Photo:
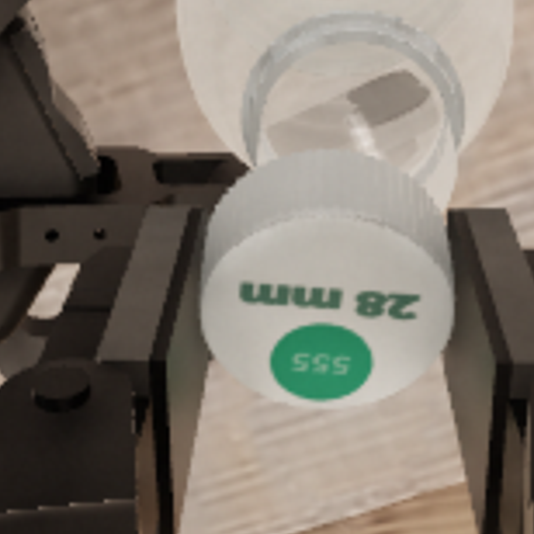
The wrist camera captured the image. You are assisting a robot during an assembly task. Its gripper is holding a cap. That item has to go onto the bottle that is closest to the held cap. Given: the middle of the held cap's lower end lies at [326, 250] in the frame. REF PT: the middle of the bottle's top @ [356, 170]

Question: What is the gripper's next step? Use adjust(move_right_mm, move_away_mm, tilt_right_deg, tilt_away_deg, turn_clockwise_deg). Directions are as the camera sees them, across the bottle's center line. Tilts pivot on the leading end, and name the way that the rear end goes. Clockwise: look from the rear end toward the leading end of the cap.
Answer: adjust(4.4, -7.6, 0, -7, 0)
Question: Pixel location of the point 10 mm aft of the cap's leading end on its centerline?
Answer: [327, 301]
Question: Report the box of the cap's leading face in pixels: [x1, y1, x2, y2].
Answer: [204, 147, 448, 343]
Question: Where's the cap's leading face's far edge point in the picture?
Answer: [331, 343]
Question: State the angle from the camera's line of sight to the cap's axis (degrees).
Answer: 37 deg
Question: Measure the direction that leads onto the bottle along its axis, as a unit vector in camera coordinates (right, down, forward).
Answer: [0.00, -0.43, 0.91]
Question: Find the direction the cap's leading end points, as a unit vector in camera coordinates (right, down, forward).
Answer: [0.00, -0.53, 0.85]
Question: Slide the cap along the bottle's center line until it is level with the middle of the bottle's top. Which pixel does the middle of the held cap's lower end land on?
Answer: [325, 222]
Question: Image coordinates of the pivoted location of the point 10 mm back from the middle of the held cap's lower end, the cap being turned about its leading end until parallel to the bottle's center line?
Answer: [327, 293]
